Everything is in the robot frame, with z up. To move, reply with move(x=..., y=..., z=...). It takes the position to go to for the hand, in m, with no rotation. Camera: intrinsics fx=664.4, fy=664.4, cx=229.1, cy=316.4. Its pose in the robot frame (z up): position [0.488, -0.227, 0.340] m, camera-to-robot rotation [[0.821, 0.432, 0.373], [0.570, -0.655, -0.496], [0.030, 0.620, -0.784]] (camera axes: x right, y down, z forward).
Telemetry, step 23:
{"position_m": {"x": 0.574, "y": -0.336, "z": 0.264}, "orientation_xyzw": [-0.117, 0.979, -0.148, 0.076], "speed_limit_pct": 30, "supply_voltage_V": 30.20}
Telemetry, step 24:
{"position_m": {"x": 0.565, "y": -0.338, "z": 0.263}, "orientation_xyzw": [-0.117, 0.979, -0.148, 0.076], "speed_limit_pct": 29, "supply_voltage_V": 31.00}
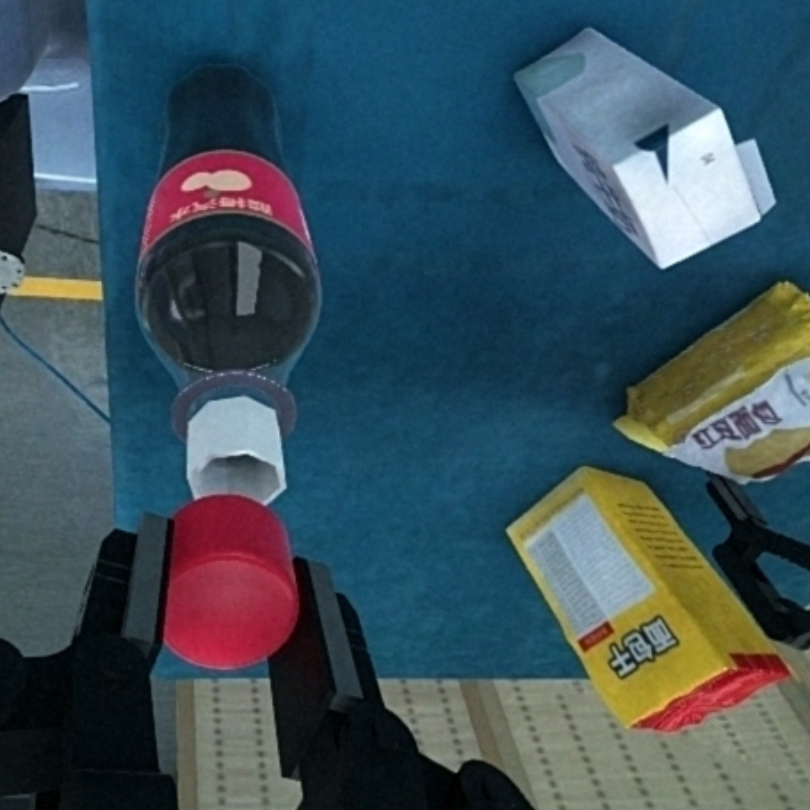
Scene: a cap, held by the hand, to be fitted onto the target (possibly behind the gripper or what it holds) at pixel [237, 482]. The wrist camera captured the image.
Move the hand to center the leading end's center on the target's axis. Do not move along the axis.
move(x=0.565, y=-0.332, z=0.263)
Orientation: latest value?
[-0.117, 0.979, -0.148, 0.076]
